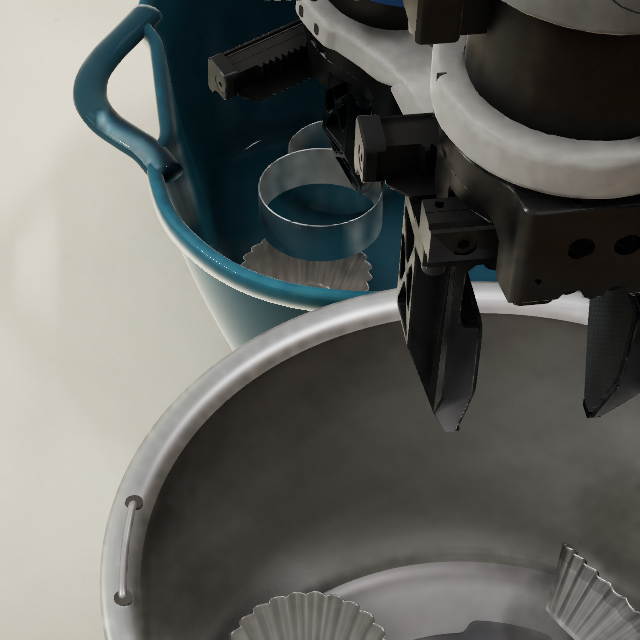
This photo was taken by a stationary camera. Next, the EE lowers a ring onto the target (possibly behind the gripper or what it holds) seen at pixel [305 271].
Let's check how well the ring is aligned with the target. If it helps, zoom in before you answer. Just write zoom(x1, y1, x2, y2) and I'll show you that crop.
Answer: zoom(190, 130, 450, 390)
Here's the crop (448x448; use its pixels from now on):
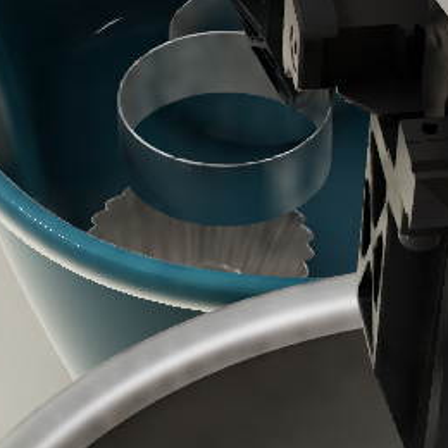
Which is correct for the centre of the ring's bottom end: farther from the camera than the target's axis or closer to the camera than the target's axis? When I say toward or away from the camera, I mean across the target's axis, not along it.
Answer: closer
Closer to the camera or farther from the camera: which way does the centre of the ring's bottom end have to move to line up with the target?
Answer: farther
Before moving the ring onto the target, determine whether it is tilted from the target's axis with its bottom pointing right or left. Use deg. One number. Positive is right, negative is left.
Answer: 1
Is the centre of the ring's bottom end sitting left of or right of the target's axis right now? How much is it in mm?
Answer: 6.0 mm right
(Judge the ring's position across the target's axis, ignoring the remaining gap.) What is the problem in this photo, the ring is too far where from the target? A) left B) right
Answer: B
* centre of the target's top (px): [198, 244]
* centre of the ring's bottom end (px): [225, 157]
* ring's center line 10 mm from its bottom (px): [225, 122]
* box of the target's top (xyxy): [83, 170, 316, 322]
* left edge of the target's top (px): [81, 243]
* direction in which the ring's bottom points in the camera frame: [0.01, 0.73, 0.69]
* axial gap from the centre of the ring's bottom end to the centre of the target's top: 29.7 mm
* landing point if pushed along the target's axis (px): [224, 256]
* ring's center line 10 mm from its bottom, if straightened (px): [225, 122]
